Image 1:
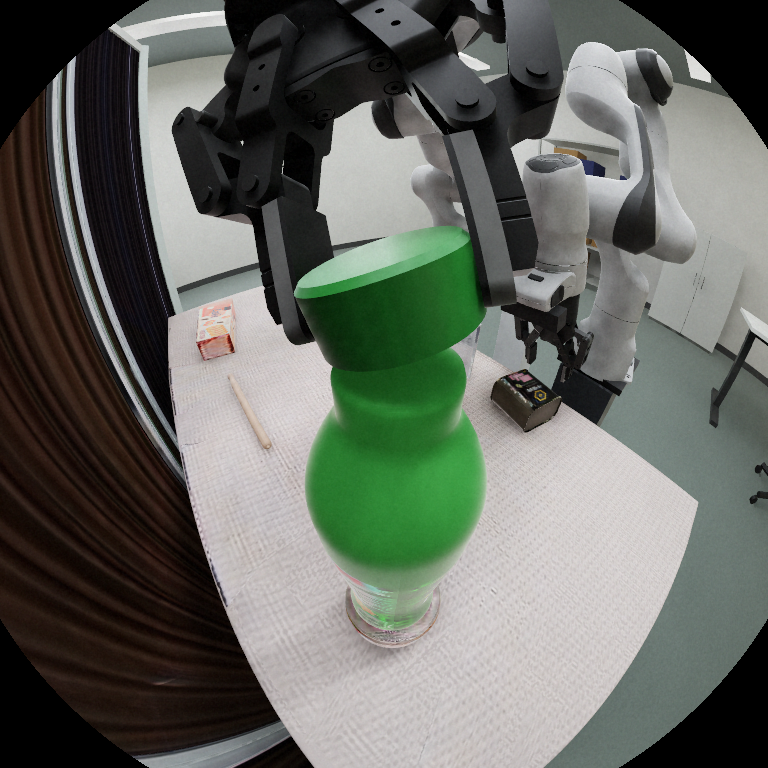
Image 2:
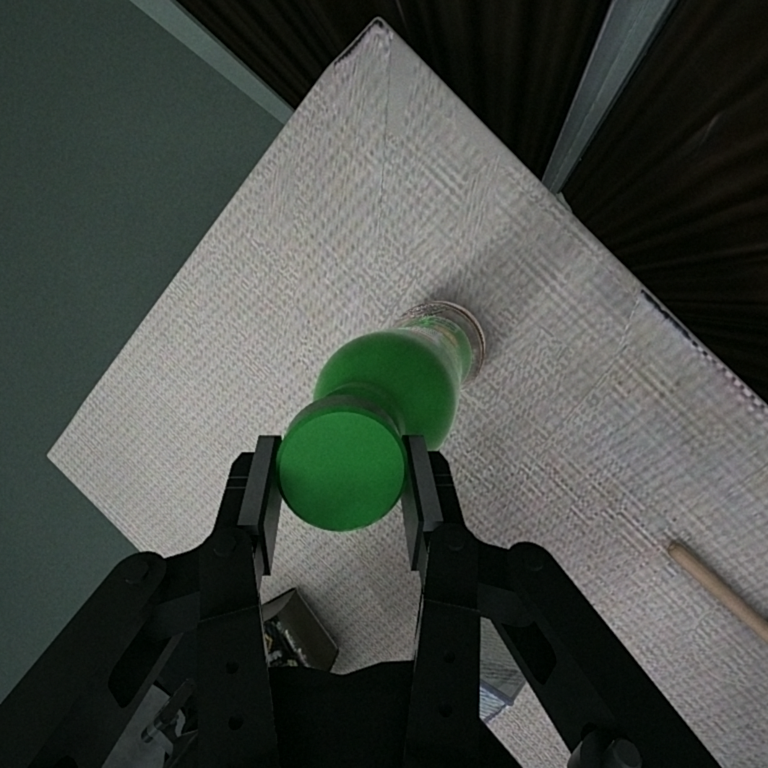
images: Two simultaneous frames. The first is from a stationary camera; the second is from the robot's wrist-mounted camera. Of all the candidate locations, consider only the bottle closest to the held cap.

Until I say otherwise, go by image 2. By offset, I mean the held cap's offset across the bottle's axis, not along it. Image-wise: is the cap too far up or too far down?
Too far down
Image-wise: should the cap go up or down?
Up
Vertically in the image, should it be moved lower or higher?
Higher
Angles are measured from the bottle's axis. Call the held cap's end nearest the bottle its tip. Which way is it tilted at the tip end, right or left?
left
